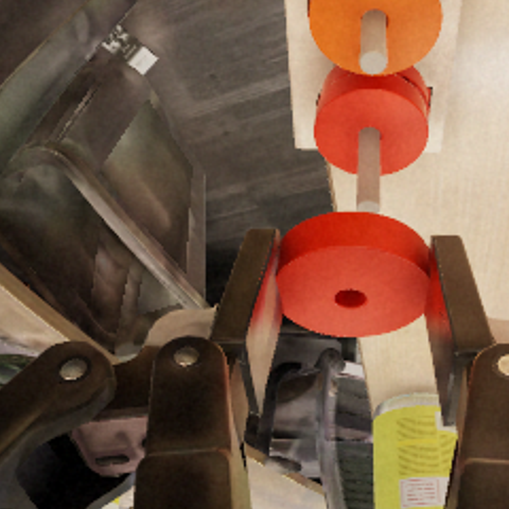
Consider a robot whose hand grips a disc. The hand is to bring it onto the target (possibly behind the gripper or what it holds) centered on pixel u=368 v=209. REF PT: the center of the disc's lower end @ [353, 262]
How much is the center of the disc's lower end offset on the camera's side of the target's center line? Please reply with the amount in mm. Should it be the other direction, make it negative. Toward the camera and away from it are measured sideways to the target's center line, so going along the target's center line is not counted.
8
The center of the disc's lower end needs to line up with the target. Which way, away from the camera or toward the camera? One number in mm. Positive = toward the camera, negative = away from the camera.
-8
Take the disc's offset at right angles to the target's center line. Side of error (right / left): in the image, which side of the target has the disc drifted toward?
Left
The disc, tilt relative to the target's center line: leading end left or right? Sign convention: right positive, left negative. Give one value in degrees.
-0.6
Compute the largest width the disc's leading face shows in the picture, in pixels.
155 px
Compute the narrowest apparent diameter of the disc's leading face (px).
95 px
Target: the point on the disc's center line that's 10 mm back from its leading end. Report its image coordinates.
[352, 297]
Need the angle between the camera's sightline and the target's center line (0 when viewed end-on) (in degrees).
48.0°
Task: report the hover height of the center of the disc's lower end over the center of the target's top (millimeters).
25 mm
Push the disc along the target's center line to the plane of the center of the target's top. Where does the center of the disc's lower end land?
[355, 188]
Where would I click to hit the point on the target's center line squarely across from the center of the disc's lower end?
[367, 282]
